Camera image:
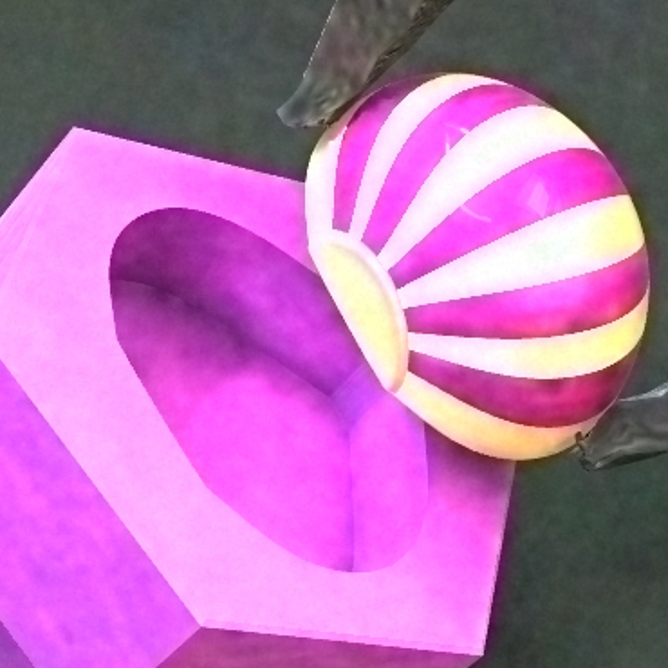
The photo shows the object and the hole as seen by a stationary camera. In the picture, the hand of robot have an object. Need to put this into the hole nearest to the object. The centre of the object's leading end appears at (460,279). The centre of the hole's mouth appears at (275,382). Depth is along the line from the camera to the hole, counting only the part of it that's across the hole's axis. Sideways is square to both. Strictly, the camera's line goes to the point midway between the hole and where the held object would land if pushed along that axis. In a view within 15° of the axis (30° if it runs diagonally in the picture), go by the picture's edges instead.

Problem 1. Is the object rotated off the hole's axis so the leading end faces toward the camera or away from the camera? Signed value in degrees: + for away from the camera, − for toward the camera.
17
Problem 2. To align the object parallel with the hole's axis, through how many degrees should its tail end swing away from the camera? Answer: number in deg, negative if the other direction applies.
17
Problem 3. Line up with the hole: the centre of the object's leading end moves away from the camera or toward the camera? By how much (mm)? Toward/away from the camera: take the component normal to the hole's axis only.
Toward, 18.4 mm
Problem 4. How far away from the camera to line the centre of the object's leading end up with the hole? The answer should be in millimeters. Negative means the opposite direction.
-18.4
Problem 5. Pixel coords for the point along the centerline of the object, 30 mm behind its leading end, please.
(568,175)
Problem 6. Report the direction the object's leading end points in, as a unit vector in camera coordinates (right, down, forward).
[-0.36, 0.39, 0.85]
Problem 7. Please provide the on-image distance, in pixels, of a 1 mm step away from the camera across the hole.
4.4
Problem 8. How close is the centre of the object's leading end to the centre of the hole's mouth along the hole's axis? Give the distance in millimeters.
22.1 mm
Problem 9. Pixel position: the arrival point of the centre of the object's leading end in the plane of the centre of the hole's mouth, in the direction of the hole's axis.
(367,366)
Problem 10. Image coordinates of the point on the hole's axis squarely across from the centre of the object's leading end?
(367,291)
